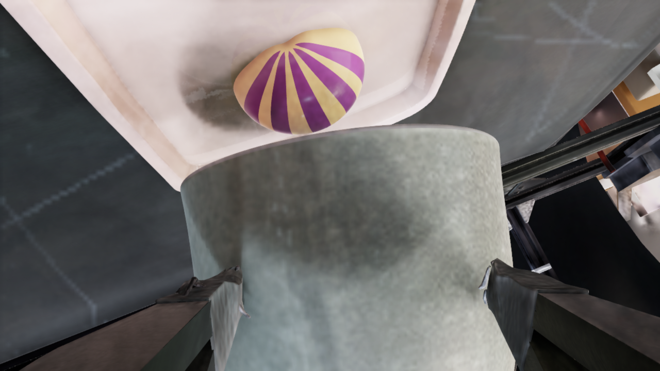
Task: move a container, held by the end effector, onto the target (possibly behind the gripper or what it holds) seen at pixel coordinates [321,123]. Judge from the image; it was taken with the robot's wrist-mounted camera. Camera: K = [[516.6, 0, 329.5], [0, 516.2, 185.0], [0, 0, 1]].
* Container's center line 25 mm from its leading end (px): (349, 232)
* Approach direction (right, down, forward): [-0.37, -0.87, 0.31]
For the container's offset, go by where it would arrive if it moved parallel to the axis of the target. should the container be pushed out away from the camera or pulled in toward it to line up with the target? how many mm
pulled in toward the camera, 5 mm
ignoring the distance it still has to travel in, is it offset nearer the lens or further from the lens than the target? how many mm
further from the lens, 5 mm
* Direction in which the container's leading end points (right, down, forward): [-0.13, -0.97, 0.19]
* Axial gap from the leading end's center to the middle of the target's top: 21 mm
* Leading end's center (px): (340, 171)
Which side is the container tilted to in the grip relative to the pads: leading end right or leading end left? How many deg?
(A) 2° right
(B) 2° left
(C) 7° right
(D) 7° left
D
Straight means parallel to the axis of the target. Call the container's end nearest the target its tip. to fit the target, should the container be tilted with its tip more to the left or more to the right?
left
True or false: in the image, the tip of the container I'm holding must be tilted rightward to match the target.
False
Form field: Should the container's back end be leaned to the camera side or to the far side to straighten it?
The back end should be leaned 7° to the camera side.
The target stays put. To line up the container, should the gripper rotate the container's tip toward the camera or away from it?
Rotate the tip 7° away from the camera.
